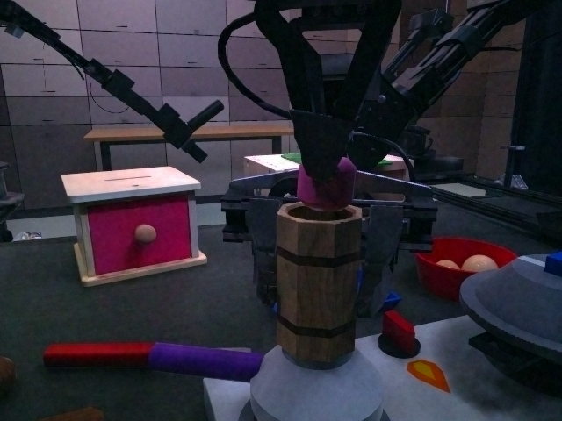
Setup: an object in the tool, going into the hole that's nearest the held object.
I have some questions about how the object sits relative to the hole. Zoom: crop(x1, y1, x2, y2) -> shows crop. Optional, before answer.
crop(260, 140, 410, 290)
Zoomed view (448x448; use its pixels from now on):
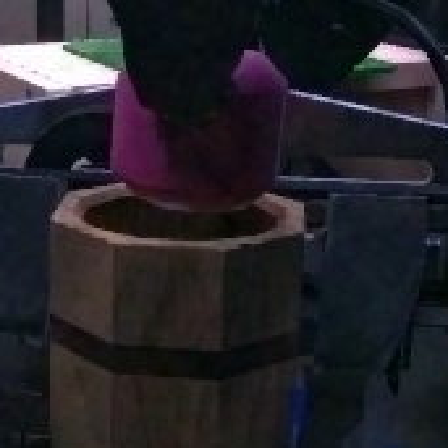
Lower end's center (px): (192, 197)
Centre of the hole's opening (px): (181, 211)
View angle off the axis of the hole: 75°
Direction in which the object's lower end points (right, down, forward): [-0.06, 0.96, 0.27]
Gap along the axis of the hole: 2.7 mm
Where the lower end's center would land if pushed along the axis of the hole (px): (192, 212)
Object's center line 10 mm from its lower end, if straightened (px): (193, 139)
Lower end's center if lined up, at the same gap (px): (181, 196)
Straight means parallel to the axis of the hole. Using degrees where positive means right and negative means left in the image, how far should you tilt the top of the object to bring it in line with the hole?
-4°
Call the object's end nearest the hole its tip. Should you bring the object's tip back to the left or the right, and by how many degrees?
The right, 4°
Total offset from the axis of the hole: 2.0 mm
